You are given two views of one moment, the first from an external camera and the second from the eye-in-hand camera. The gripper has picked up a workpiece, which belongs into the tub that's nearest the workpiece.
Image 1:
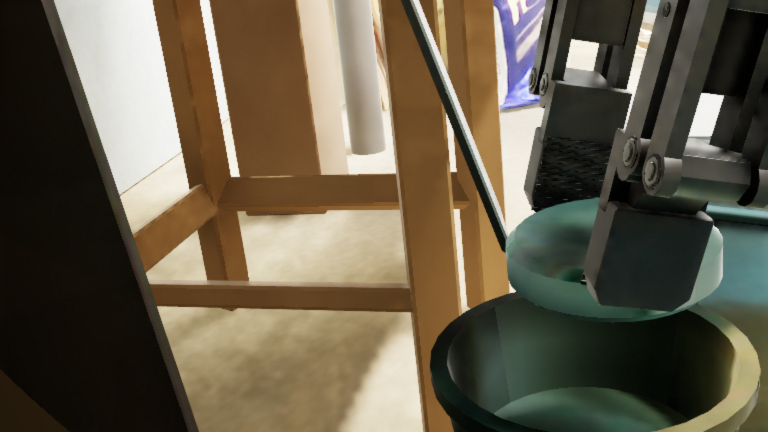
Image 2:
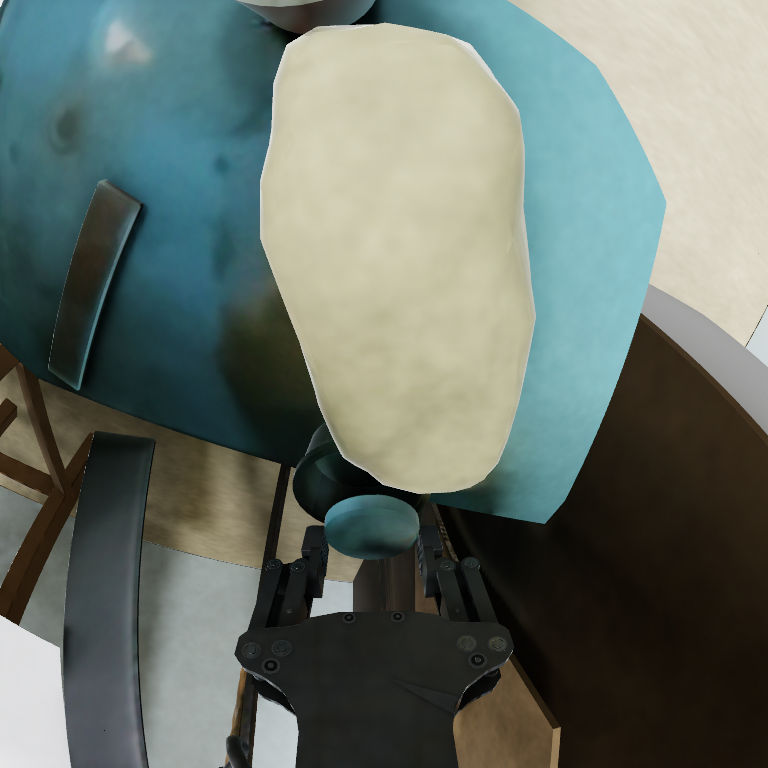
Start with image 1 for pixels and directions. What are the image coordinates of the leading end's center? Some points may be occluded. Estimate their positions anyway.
[611, 277]
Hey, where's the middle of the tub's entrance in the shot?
[587, 351]
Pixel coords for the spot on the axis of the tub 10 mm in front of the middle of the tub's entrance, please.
[586, 312]
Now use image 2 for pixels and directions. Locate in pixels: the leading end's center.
[371, 519]
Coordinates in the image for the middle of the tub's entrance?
[361, 492]
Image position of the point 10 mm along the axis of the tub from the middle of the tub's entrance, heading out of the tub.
[361, 508]
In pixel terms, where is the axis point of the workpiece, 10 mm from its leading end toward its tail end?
[372, 537]
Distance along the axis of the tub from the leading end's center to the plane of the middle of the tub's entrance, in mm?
20.2 mm
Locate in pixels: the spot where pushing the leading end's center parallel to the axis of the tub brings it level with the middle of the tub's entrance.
[371, 487]
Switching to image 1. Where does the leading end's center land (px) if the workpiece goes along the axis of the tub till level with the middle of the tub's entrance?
[612, 360]
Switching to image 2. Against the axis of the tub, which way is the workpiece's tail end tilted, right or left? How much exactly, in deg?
0°
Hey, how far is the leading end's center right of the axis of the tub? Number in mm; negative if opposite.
4.8
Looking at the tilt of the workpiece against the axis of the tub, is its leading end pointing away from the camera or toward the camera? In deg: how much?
toward, 1°
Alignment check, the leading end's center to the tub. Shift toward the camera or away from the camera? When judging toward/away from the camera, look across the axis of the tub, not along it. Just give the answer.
away
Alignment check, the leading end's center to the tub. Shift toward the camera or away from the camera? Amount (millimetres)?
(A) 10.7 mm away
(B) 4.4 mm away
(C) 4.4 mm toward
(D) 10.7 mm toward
B
